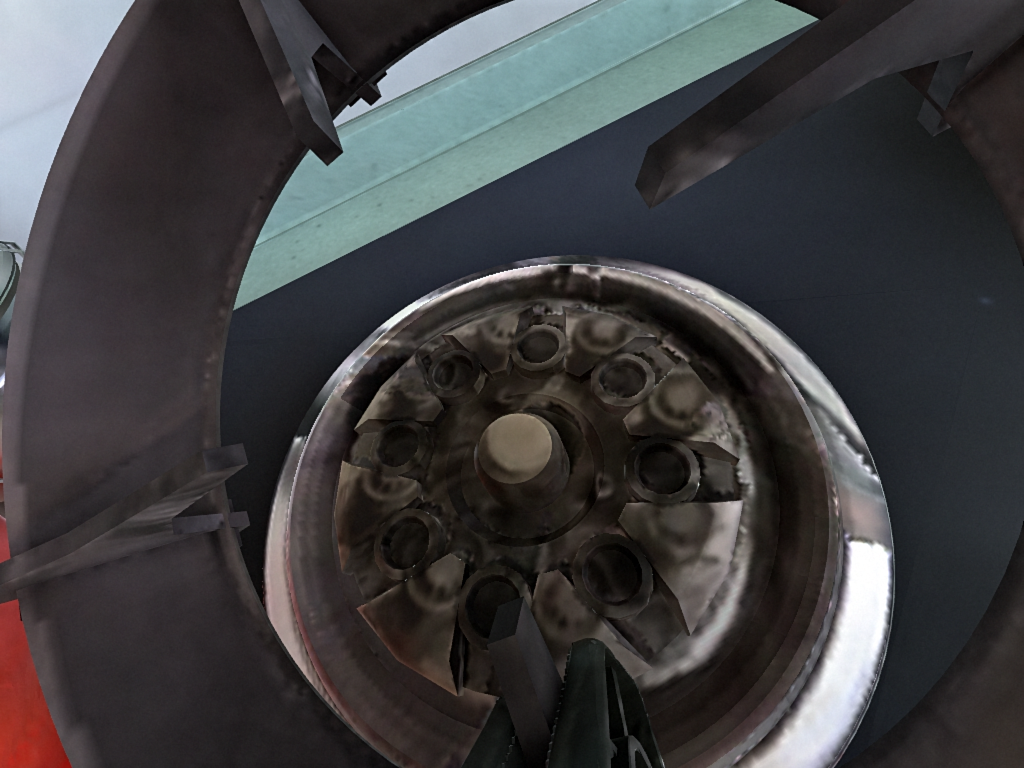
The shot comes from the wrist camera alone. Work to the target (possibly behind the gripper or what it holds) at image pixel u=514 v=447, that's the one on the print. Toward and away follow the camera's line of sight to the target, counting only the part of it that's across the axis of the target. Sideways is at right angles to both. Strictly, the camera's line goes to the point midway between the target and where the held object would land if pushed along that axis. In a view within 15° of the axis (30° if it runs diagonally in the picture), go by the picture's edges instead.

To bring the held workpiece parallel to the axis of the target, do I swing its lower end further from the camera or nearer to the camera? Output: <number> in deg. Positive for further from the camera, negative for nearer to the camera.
-18

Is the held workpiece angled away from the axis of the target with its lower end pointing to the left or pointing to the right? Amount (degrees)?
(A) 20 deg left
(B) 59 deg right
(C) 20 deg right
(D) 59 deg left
C

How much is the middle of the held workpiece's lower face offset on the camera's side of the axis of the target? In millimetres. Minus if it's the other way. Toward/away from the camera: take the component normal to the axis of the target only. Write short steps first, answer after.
Lower end at (502, 374), target at (514, 447)
Gap along the axis ≈ 40.5 mm
Pushed straight on, it lands at (528, 436)
Its miss has a component of 3.3 px further from the camera
Scale that way ≈ 2.61 px/mm
Offset = 3.3 / 2.61 = 1.3 mm
Final answer: -1.3
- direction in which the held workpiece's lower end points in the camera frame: [0.38, 0.10, 0.92]
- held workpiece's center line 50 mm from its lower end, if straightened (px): (437, 222)
